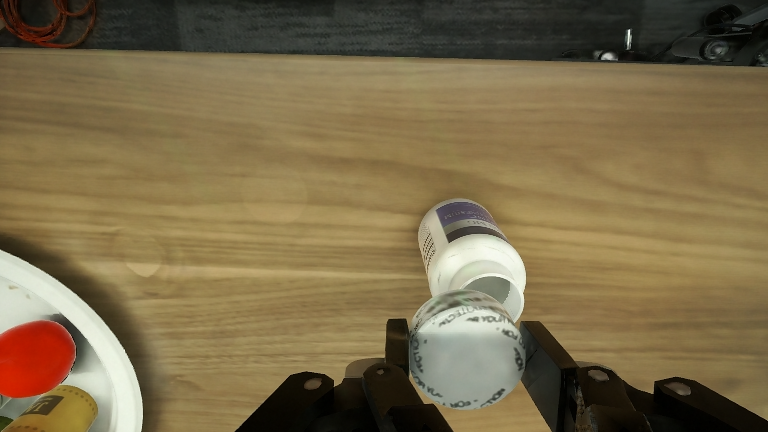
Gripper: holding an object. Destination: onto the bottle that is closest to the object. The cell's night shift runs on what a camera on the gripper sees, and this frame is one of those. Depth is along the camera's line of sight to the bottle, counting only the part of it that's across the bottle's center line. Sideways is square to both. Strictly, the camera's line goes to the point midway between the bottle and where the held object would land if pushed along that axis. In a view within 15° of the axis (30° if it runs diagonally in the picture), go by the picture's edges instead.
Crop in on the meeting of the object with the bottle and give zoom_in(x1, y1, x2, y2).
zoom_in(300, 170, 540, 410)
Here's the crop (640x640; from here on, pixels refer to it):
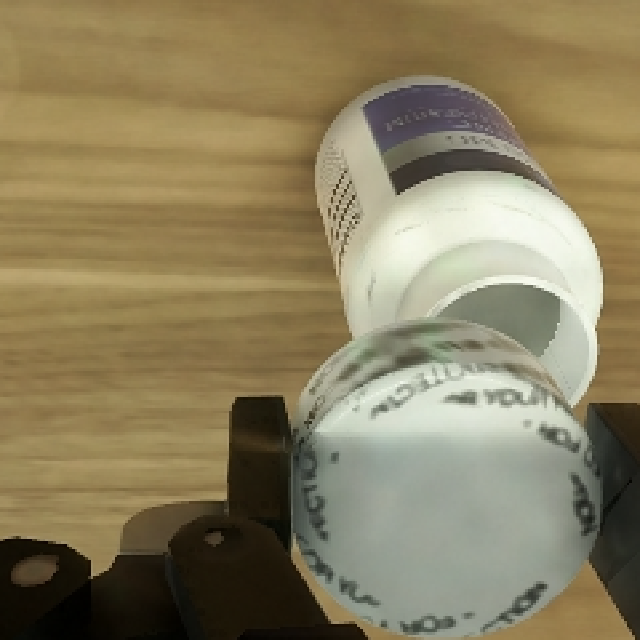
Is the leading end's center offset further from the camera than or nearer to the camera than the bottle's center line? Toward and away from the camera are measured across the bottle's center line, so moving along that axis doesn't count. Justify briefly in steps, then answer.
Leading end at (428, 442), bottle at (503, 360)
Gap along the axis ≈ 27.8 mm
Pushed straight on, it lands at (396, 339)
Its miss has a component of 55.1 px nearer to the camera
Scale that way ≈ 5.31 px/mm
Offset = 55.1 / 5.31 = 10.4 mm
Answer: Nearer
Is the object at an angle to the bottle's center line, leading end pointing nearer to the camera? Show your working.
Leading end at (428, 442)
10 mm back along its center line: (440, 480)
If it were straight, that would be at (441, 487)
The difference has a component of 6.6 px nearer to the camera
At about 6.29 px/mm, that's 6.6 / 6.29 = 1.0 mm
Its rear end leans asin(1.0 / 10) = 6° that way, so its leading end points further from the camera
Answer: No
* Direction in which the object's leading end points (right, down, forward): [0.01, -0.25, 0.97]
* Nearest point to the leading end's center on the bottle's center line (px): (551, 464)
